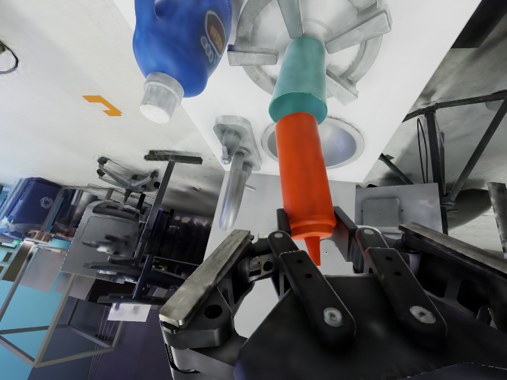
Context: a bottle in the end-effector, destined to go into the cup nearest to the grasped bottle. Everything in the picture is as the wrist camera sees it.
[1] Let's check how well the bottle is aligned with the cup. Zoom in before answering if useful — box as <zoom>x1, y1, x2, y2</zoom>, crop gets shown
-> <zoom>140, 70, 400, 330</zoom>
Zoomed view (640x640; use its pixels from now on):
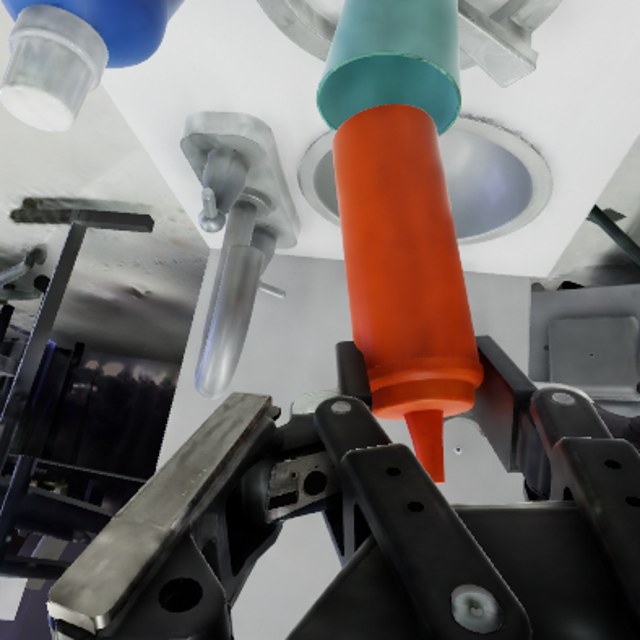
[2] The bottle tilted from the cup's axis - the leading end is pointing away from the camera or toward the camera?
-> Away
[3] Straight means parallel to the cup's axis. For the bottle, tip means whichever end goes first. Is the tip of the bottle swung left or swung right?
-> It's swung left.
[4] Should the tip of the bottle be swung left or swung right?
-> It should be swung right.
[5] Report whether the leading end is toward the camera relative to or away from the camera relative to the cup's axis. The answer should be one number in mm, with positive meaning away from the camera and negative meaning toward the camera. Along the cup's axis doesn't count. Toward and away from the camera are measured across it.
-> 2.9
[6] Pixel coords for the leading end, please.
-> (383, 138)
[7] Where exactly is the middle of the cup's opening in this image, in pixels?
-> (386, 106)
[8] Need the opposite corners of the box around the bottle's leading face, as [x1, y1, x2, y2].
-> [331, 101, 436, 169]
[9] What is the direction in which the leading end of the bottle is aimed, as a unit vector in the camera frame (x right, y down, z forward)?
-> [-0.04, -0.92, 0.40]
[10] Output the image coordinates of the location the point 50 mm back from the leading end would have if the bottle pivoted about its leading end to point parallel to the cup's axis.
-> (364, 273)
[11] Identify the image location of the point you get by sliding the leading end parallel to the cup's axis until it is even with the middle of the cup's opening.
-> (387, 111)
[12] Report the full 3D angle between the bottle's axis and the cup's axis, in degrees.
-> 13.3°
